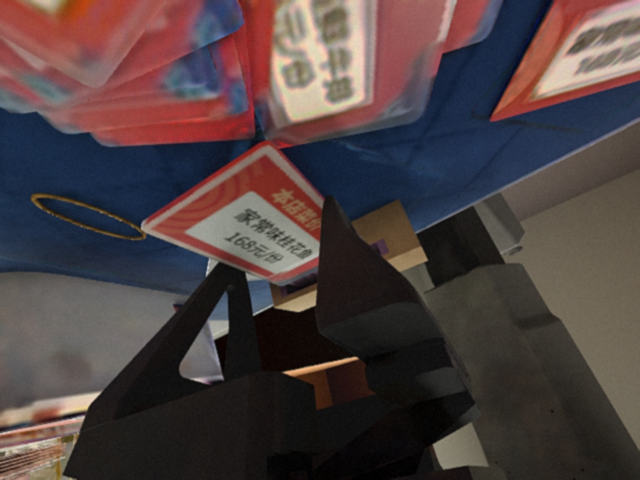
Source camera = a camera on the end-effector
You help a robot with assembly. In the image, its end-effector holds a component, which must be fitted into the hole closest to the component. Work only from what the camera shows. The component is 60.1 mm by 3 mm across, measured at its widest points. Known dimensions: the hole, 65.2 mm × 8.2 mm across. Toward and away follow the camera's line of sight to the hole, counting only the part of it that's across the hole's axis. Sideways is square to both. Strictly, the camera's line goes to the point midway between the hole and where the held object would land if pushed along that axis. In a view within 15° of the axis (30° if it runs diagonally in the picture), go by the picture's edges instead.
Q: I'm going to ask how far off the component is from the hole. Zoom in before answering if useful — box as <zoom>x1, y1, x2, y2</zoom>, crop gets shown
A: <zoom>180, 110, 460, 390</zoom>
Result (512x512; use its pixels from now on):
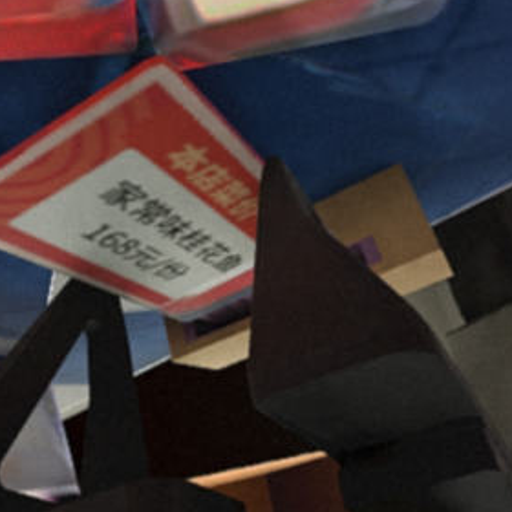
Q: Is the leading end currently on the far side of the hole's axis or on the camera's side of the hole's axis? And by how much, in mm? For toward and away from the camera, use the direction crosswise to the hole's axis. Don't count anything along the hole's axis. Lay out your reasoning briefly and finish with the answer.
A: Leading end at (258, 284), hole at (274, 292)
Gap along the axis ≈ 7.0 mm
Pushed straight in, it lands at (267, 289)
Its miss has a component of 7.8 px away from the camera
Scale that way ≈ 2.63 px/mm
Offset = 7.8 / 2.63 = 3.0 mm
Answer: Far side, 3.0 mm
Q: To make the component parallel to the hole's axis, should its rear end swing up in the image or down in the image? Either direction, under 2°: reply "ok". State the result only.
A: Down
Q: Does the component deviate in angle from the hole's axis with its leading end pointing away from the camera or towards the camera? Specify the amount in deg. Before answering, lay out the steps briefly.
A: If it were straight, the component would be seen about 28° from end-on
It's seen about 32° from end-on
Its rear end leans 32 - 28 = 4° away from the camera, so its leading end points towards the camera
Answer: Towards, 4°
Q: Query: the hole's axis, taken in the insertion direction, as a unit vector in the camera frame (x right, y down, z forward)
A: [0.43, 0.30, 0.85]
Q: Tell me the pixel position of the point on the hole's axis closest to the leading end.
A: (266, 287)
